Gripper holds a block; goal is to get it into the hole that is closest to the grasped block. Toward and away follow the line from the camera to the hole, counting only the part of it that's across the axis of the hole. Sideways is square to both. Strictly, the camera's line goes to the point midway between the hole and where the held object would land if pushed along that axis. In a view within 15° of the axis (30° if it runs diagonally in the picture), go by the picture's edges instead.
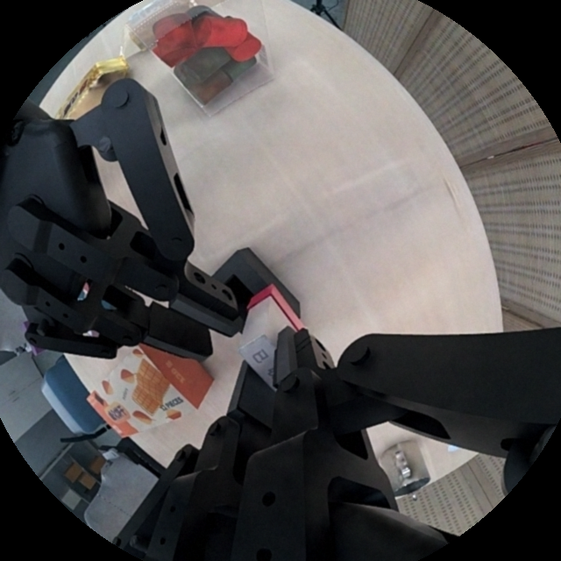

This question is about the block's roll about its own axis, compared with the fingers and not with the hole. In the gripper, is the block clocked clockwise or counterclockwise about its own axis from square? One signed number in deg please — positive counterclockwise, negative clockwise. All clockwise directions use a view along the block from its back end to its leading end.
-7

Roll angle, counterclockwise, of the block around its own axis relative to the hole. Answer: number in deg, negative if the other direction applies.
-7
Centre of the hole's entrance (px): (243, 302)
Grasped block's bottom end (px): (278, 313)
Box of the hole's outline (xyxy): [215, 273, 272, 329]
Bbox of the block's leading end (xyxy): [250, 283, 305, 341]
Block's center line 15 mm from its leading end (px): (278, 322)
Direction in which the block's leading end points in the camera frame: [0.01, -0.21, 0.98]
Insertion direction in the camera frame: [0.08, -0.21, 0.97]
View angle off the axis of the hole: 23°
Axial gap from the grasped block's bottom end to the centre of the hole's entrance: 17.2 mm
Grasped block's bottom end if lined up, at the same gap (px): (237, 310)
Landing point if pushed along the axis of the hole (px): (280, 305)
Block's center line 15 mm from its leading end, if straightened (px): (276, 322)
